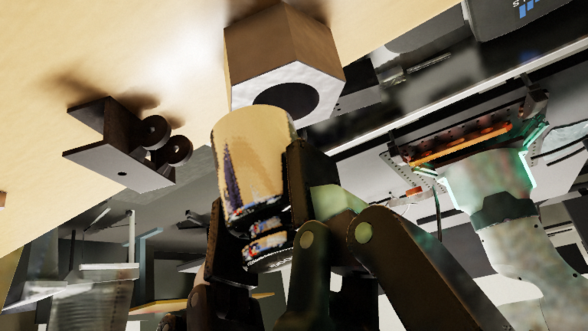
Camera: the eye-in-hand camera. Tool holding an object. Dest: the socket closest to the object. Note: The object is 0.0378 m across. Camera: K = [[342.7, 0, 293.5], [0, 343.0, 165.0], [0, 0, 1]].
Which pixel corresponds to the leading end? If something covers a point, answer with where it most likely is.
(252, 131)
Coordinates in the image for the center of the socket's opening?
(285, 104)
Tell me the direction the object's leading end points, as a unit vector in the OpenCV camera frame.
[-0.26, -0.84, 0.47]
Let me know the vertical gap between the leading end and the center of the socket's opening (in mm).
30
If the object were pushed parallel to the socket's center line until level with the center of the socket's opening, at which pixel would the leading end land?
(244, 78)
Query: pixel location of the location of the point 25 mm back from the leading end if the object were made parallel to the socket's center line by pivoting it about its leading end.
(259, 182)
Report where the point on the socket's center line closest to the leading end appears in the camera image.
(295, 151)
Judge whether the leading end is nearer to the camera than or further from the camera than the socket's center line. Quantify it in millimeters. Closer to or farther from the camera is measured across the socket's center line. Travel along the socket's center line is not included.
28 mm nearer
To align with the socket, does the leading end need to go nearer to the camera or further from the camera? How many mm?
28 mm further
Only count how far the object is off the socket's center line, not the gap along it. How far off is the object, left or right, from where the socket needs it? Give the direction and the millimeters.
19 mm left
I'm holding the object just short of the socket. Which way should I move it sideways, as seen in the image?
Right.
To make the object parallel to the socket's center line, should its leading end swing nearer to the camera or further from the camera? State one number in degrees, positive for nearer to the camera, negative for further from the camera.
5
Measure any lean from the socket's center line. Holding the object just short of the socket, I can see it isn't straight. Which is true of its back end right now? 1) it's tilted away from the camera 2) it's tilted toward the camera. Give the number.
2
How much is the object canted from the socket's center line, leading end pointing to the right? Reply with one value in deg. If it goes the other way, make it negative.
-5
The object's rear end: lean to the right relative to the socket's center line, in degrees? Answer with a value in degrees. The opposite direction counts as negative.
5
